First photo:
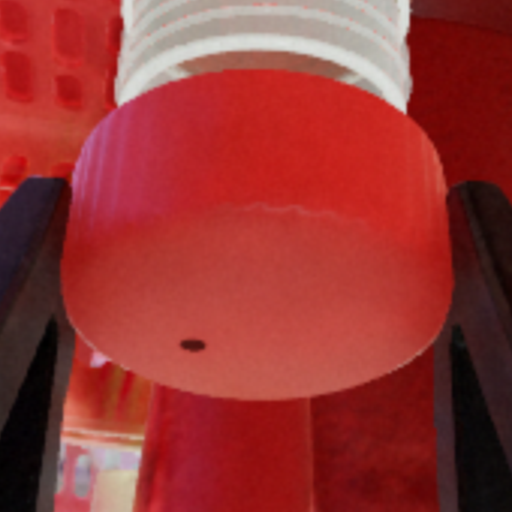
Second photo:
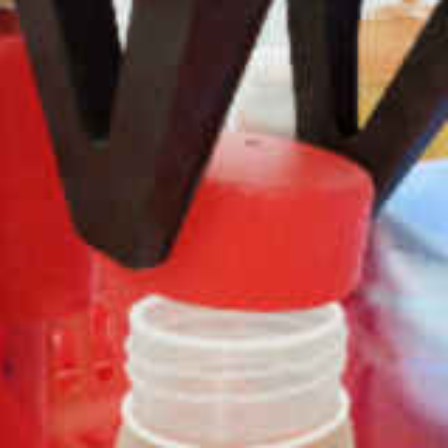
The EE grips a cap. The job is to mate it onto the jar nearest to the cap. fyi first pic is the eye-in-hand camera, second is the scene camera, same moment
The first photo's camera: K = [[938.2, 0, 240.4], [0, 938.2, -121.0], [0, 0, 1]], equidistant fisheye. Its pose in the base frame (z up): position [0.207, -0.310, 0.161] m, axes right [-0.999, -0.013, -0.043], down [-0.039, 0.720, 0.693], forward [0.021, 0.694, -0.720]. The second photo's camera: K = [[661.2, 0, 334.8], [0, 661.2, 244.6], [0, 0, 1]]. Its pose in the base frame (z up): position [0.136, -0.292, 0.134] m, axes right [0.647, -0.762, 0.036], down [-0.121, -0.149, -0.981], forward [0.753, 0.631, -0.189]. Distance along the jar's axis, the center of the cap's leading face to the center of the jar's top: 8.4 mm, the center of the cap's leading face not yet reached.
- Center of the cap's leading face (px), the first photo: (259, 198)
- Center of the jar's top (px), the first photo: (262, 127)
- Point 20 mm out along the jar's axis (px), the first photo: (256, 283)
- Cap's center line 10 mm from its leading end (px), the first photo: (257, 269)
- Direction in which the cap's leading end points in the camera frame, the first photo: [0.03, -0.54, 0.84]
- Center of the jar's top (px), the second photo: (239, 307)
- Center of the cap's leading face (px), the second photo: (230, 254)
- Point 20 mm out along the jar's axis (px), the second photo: (240, 184)
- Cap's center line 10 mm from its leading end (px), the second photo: (238, 195)
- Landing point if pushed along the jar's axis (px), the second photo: (229, 304)
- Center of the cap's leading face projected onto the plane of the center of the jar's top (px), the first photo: (261, 137)
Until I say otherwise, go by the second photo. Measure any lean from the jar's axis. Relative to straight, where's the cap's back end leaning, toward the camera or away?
It's leaning toward the camera.
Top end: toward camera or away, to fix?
away
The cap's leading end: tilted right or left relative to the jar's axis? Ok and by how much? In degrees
7 degrees left
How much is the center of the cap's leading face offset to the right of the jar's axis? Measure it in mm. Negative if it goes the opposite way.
-1.5
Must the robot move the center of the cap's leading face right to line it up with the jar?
Yes
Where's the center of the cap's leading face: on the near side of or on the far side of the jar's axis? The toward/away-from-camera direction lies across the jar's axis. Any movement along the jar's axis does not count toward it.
Far side
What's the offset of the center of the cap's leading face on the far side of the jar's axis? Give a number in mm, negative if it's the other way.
1.8
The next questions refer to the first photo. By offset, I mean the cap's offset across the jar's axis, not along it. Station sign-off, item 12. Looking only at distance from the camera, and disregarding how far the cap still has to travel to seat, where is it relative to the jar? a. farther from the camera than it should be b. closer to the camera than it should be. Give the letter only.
a
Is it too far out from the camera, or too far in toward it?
Too far out from the camera, 2.3 mm.
